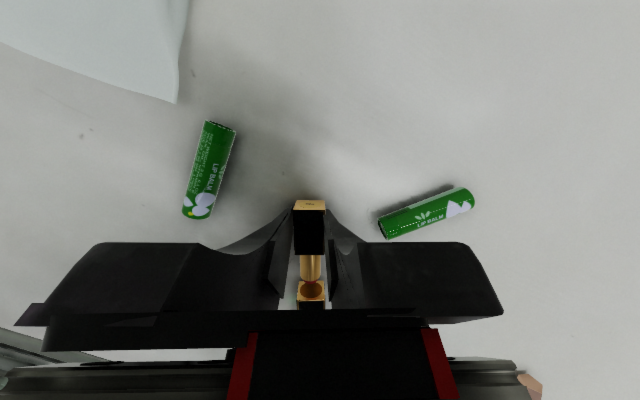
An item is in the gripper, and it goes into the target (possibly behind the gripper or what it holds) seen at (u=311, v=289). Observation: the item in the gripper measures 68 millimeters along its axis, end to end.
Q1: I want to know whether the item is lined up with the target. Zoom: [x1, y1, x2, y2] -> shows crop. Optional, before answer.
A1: [240, 200, 380, 340]
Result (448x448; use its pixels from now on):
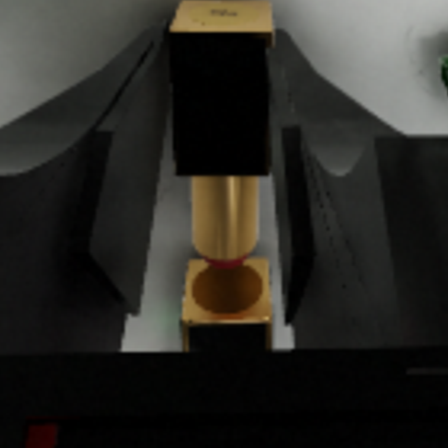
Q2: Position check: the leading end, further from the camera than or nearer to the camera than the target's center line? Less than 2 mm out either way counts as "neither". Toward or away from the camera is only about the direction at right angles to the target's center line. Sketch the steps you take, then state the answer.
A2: Leading end at (225, 253), target at (227, 286)
Gap along the axis ≈ 7.9 mm
Pushed straight in, it lands at (226, 278)
Its miss has a component of 8.3 px further from the camera
Scale that way ≈ 2.67 px/mm
Offset = 8.3 / 2.67 = 3.1 mm
So: Further
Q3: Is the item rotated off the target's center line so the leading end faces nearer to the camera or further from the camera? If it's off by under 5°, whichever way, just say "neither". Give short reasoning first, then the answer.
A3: If it were straight, the item would be seen about 52° from end-on
It's seen about 49° from end-on
Its tail end leans 52 - 49 = 3° nearer to the camera, so its leading end points further from the camera
So: neither
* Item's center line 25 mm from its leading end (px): (224, 173)
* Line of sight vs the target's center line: 49°
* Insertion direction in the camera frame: [0.02, 0.96, 0.27]
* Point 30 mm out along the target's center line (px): (223, 187)
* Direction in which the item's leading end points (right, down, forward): [-0.01, 0.95, 0.30]
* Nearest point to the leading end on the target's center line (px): (226, 261)
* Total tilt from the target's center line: 3°
